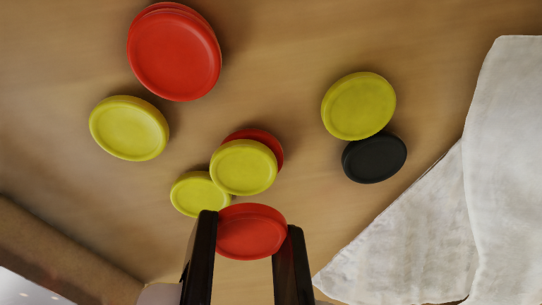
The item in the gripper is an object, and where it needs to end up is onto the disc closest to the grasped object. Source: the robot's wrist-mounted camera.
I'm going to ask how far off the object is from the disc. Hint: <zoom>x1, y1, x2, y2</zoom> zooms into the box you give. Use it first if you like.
<zoom>140, 80, 330, 270</zoom>
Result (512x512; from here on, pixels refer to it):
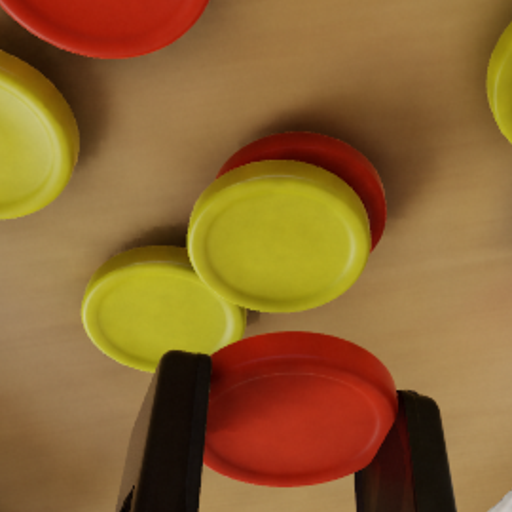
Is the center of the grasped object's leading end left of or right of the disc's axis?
Right
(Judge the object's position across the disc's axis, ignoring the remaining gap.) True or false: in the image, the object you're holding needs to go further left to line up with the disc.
True
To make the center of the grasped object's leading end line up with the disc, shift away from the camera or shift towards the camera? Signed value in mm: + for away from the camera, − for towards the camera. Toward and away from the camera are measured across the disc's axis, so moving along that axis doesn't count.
-5
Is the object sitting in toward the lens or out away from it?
out
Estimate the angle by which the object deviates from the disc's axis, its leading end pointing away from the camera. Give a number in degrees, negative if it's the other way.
-1
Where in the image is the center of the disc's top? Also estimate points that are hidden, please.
x=279, y=251
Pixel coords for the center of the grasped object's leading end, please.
x=290, y=398
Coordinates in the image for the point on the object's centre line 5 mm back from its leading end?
x=290, y=427
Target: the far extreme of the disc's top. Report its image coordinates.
x=279, y=316
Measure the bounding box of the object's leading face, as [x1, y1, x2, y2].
[183, 327, 396, 457]
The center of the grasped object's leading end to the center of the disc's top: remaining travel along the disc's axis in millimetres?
27 mm
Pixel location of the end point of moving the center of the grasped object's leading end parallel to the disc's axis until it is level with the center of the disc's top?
x=291, y=274
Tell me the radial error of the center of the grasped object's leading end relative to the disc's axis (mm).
6 mm
